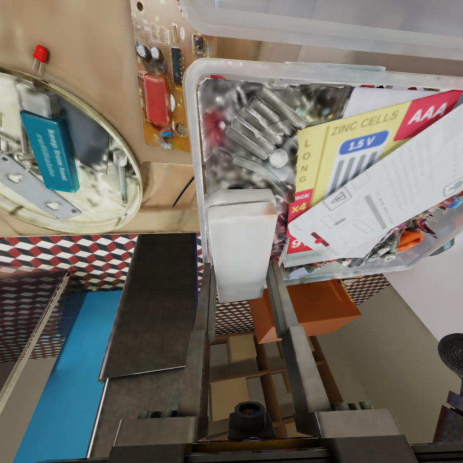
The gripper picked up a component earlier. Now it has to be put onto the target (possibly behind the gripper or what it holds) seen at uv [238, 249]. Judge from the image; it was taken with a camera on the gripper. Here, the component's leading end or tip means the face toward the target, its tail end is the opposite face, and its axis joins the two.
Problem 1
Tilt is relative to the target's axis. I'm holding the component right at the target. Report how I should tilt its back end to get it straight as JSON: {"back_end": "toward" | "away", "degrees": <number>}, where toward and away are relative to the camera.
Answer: {"back_end": "away", "degrees": 4.4}
